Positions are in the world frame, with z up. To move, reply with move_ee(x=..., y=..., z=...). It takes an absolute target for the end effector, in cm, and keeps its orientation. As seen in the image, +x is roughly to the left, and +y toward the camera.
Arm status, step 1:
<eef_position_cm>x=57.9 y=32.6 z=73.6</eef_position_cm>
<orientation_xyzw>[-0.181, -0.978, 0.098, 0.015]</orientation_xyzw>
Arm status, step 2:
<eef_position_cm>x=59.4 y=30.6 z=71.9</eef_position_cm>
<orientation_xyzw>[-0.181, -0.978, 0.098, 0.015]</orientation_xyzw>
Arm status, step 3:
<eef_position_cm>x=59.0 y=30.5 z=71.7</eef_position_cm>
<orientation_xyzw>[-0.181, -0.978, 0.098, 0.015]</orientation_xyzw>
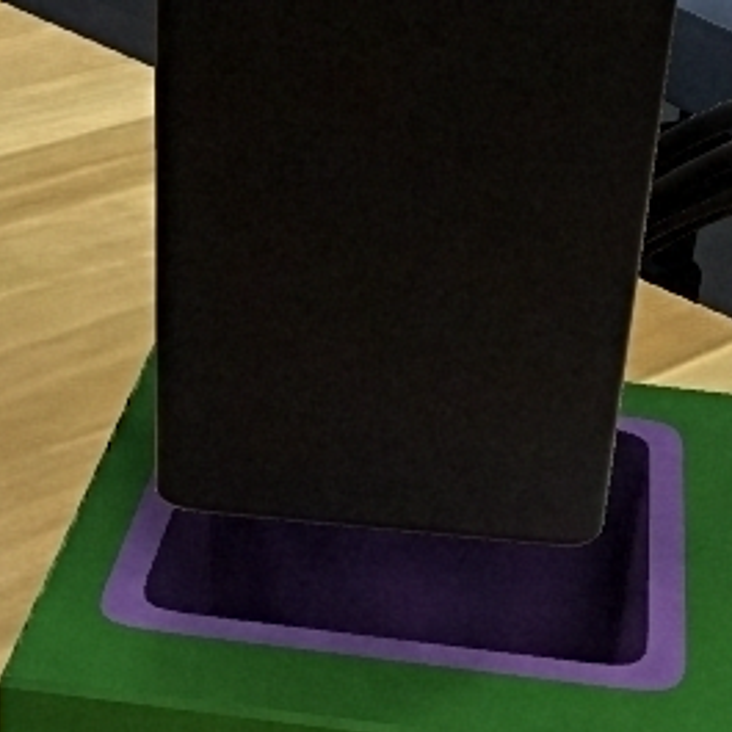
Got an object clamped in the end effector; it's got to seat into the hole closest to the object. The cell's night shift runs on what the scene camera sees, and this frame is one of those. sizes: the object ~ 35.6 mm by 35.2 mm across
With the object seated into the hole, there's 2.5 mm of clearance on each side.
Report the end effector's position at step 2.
x=59.4 y=30.6 z=71.9

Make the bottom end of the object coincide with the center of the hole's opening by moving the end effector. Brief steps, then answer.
Now at x=59.0 y=30.5 z=71.7
Move by x=-0.2 y=0.1 z=-0.8
x: 59.0 - 0.2 = 58.8
y: 30.5 + 0.1 = 30.6
z: 71.7 - 0.8 = 70.9
Answer: move_ee(x=58.8, y=30.6, z=70.9)
